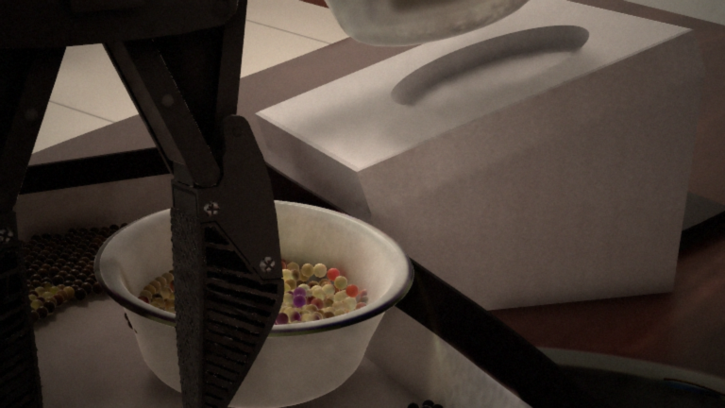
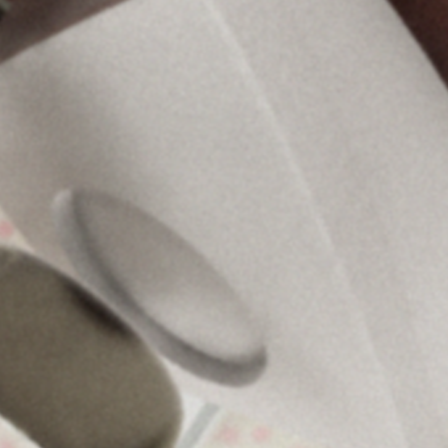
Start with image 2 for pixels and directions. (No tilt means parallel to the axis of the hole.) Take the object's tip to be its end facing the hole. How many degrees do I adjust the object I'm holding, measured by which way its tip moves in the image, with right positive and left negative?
4°

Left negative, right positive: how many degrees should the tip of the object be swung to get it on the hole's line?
4°

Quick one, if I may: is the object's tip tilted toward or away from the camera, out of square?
Toward

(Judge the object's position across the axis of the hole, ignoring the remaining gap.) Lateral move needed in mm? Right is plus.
11 mm

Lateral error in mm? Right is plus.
-11 mm

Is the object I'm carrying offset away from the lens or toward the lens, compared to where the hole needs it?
It's offset toward the lens.

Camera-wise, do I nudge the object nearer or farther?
farther
